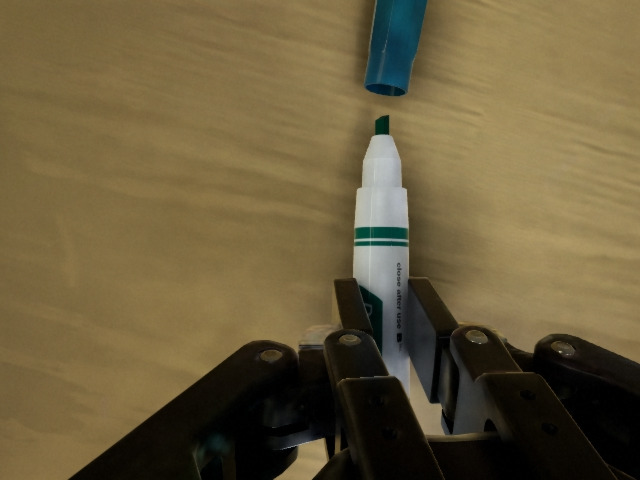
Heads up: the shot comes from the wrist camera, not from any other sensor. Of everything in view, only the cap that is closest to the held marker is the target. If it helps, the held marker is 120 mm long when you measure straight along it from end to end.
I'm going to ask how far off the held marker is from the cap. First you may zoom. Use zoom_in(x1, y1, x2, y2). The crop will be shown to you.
zoom_in(320, 50, 460, 190)
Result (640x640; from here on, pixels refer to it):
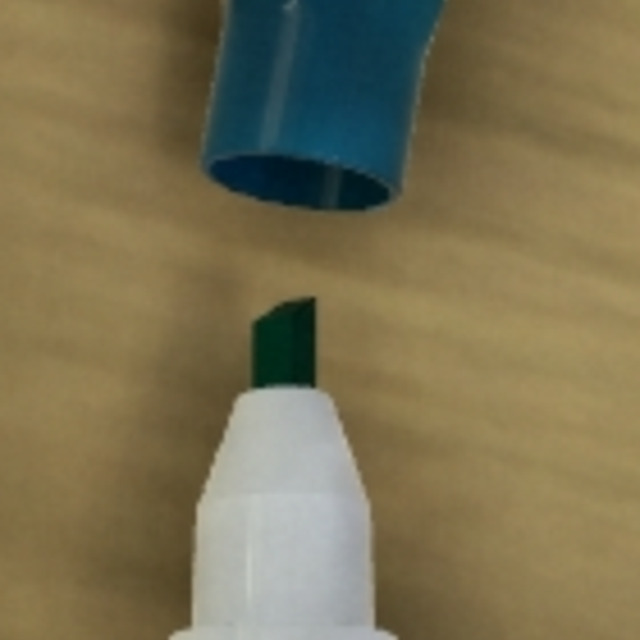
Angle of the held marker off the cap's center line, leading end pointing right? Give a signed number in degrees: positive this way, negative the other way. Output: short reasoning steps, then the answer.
Leading end at [290, 294]
20 mm back along its center line: [288, 576]
If it were straight, that would be at [241, 575]
The difference has a component of 45.7 px right
At about 14.33 px/mm, that's 45.7 / 14.33 = 3.2 mm
Its tail end leans asin(3.2 / 20) = 9° that way, so its leading end points left
Answer: -9
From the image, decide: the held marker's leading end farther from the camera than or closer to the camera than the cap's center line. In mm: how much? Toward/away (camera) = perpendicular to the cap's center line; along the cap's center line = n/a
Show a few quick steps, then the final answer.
Leading end at [290, 294], cap at [299, 183]
Gap along the axis ≈ 8.4 mm
Pushed straight in, it lands at [311, 175]
Its miss has a component of 9.7 px closer to the camera
Scale that way ≈ 3.77 px/mm
Offset = 9.7 / 3.77 = 2.6 mm
Answer: Closer, 2.6 mm
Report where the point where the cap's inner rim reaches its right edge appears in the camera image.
[390, 196]
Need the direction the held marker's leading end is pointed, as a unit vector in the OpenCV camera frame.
[0.02, -1.00, 0.06]
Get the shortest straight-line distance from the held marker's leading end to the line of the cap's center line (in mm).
2.7 mm
